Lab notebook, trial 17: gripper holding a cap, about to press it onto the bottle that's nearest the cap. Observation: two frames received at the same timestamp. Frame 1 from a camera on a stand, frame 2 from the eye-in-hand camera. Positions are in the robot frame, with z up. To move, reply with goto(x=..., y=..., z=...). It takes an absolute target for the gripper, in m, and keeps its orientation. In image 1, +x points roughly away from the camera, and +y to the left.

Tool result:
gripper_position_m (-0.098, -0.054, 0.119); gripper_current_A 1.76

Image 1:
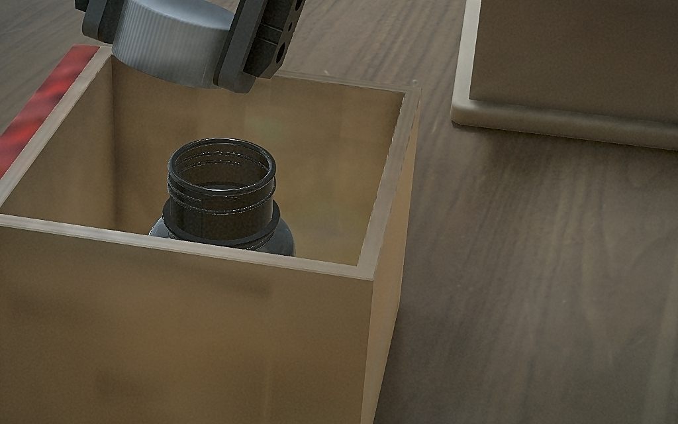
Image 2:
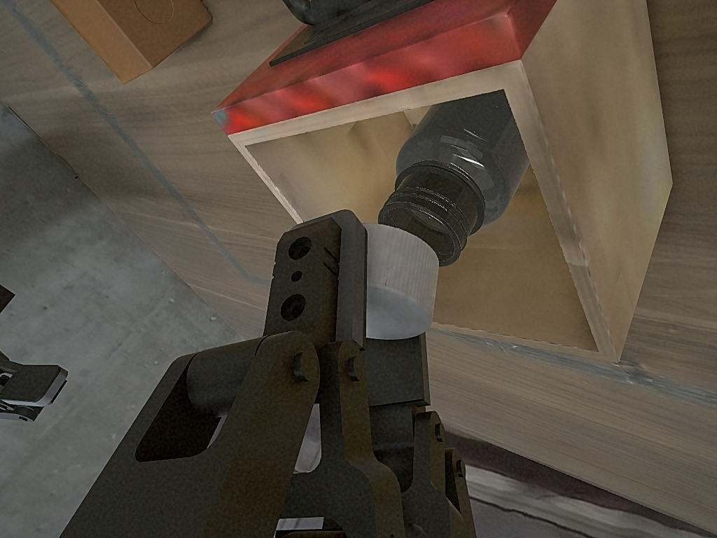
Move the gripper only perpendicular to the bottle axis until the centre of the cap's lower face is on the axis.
goto(x=-0.109, y=-0.071, z=0.119)
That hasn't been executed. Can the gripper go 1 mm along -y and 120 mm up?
goto(x=-0.098, y=-0.055, z=0.239)
